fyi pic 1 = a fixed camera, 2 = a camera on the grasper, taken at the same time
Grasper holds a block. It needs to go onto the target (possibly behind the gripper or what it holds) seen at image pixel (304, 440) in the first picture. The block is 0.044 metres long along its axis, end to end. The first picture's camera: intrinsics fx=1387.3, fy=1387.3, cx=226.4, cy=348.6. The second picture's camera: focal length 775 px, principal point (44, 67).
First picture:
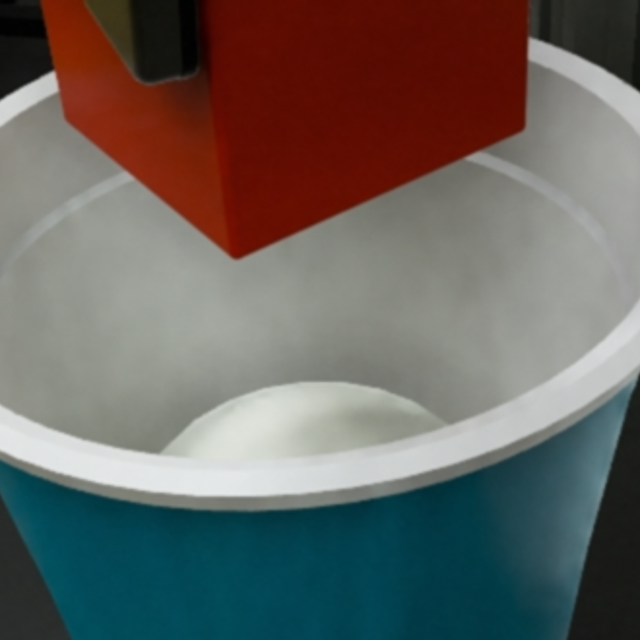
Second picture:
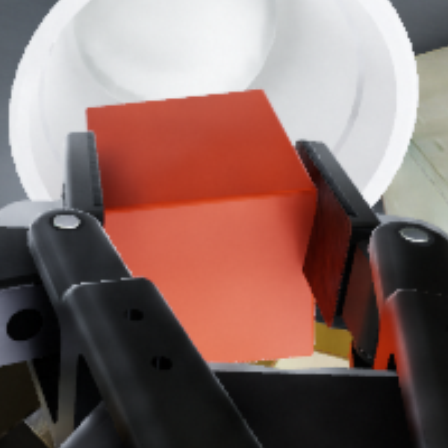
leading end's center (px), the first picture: (286, 127)
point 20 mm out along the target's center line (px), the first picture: (292, 329)
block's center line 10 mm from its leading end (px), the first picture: (280, 57)
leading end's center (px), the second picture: (178, 171)
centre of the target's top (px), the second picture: (187, 57)
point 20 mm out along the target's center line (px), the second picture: (199, 87)
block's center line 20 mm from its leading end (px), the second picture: (190, 218)
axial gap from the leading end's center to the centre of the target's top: 41.3 mm
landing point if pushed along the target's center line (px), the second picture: (158, 97)
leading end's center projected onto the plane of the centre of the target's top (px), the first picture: (310, 368)
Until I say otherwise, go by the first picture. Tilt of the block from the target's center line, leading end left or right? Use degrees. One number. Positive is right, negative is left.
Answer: 0
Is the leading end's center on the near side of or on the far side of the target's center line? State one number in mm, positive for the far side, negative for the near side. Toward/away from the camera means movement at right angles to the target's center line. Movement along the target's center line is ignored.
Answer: 15.5
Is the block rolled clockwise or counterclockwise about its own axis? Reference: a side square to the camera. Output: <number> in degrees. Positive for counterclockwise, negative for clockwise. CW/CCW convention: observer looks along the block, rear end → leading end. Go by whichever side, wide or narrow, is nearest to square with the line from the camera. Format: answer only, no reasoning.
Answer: 32
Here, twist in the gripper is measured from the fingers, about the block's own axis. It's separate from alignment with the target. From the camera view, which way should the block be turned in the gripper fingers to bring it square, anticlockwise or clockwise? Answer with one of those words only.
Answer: clockwise
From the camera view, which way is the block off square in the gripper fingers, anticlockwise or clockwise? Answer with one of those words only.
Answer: anticlockwise
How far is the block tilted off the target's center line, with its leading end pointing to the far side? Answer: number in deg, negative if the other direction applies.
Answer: 0
